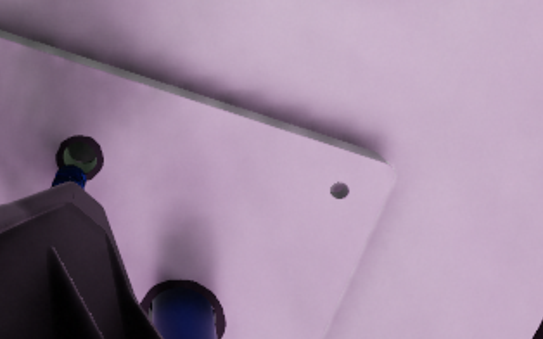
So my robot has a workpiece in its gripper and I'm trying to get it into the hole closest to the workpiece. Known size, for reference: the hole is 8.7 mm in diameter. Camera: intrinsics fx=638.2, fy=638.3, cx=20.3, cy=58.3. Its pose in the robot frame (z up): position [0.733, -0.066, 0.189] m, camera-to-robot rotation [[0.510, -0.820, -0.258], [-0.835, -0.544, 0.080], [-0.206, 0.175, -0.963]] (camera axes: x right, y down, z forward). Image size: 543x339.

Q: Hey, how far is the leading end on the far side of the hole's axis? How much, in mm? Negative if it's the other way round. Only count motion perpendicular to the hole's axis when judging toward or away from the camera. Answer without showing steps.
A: 4.9
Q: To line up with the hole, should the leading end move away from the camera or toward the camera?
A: toward
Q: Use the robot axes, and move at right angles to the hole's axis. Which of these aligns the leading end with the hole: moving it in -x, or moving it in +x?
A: +x
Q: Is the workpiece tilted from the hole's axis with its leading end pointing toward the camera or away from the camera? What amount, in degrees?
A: Unclear from this view: probably between 36.0 degrees toward and 2.0 degrees away. A closer look or another angle would help.
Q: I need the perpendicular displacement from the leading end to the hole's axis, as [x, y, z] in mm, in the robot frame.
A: [4.9, 0.7, 0.0]
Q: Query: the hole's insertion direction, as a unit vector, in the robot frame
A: [0.00, 0.00, -1.00]
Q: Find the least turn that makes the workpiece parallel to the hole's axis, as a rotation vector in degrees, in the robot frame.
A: [-3, 8, 0]
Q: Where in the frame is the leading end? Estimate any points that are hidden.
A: (71, 178)
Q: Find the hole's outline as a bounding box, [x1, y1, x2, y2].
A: [63, 142, 96, 174]
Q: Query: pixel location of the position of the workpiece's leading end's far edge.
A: (66, 190)
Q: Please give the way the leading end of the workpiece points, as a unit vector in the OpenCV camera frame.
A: [0.24, -0.31, 0.92]
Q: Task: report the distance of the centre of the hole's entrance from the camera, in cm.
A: 16.7 cm
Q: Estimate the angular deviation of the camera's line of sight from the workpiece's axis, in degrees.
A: 30.2
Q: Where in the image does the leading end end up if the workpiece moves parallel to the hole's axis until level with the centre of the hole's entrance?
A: (72, 174)
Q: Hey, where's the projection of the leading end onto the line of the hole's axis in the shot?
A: (78, 161)
